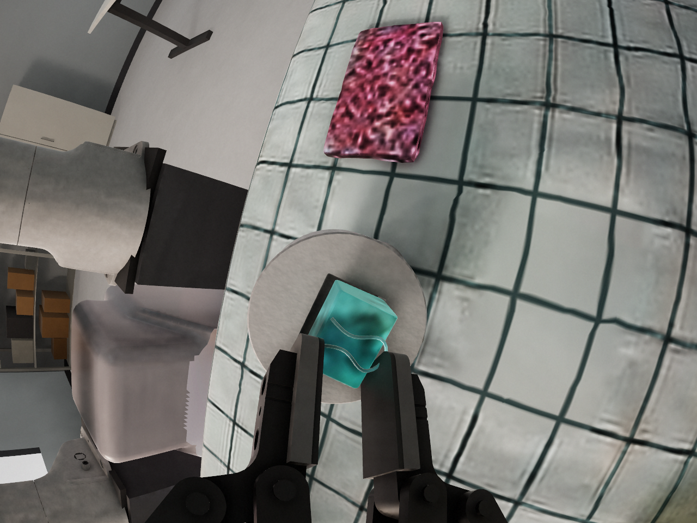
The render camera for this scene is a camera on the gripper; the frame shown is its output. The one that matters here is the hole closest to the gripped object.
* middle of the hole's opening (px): [338, 325]
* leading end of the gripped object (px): [342, 322]
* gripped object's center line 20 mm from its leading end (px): [352, 347]
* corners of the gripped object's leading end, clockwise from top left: [335, 278], [383, 299], [349, 363], [301, 345]
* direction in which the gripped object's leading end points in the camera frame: [-0.17, -0.21, 0.96]
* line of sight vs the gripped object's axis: 24 degrees
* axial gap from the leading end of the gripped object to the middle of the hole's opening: 2 mm
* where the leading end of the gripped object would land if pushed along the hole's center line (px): [341, 321]
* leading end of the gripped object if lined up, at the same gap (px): [339, 326]
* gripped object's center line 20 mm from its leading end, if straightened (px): [347, 342]
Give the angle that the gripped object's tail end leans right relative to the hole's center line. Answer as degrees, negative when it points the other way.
3
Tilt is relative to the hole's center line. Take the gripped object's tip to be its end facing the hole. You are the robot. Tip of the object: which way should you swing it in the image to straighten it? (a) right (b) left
a
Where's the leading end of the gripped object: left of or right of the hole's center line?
right
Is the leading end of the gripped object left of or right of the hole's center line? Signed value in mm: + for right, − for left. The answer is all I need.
1
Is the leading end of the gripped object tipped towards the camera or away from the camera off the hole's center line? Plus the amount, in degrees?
towards, 6 degrees
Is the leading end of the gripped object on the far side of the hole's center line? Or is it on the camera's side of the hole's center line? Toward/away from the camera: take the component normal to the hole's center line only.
camera's side
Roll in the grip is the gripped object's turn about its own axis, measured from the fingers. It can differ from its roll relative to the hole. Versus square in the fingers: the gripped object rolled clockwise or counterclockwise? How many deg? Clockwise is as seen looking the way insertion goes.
clockwise, 8 degrees
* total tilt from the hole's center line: 7 degrees
